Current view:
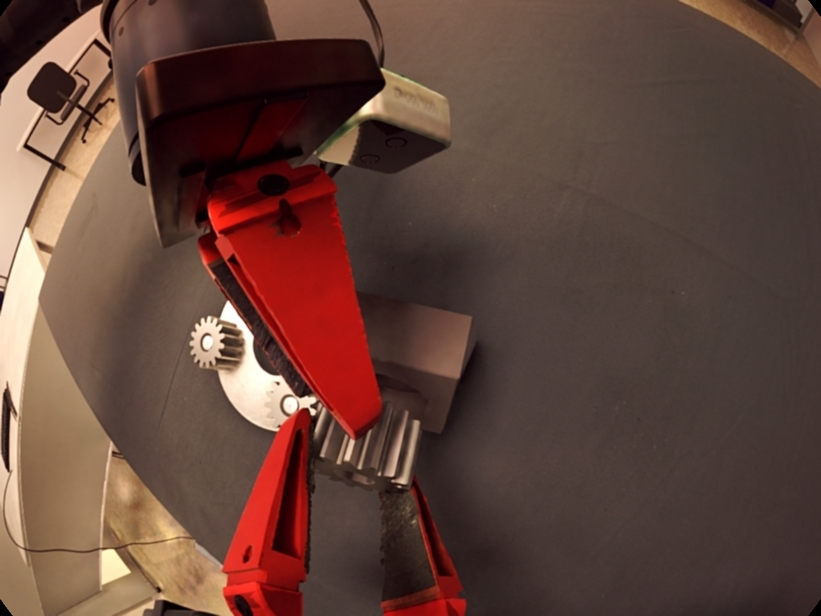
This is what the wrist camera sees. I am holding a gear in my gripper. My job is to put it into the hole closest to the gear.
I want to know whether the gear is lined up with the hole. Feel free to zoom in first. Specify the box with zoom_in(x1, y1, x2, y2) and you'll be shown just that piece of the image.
zoom_in(230, 270, 490, 530)
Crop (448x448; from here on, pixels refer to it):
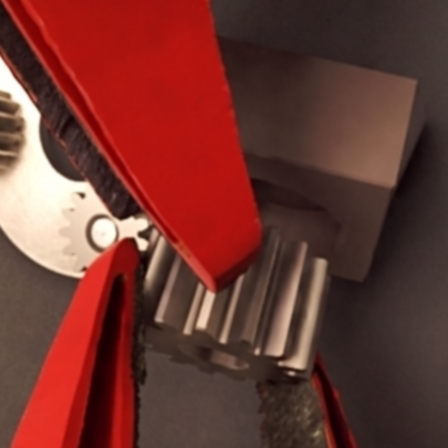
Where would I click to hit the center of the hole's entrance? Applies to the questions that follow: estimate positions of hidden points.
[265, 218]
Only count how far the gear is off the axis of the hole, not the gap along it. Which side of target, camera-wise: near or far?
Near.
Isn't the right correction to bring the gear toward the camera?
No
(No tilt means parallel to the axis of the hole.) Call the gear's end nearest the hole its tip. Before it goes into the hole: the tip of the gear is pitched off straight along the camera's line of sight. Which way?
Away from the lens
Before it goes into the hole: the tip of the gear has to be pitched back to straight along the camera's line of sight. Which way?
Toward the lens
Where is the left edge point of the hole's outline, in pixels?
[188, 190]
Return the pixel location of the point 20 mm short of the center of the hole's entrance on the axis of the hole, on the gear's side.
[242, 283]
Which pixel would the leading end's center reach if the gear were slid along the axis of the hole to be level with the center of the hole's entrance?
[266, 185]
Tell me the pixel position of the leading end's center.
[241, 256]
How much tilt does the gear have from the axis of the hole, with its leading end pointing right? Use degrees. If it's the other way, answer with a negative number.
-3
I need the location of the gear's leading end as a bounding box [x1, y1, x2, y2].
[155, 209, 331, 292]
